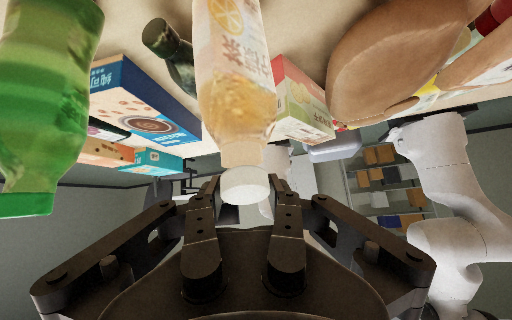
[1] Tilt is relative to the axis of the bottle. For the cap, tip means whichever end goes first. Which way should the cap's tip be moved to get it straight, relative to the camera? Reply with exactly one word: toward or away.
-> toward

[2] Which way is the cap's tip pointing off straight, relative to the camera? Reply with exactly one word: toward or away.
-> away

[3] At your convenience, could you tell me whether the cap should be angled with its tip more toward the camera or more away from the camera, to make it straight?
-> Toward
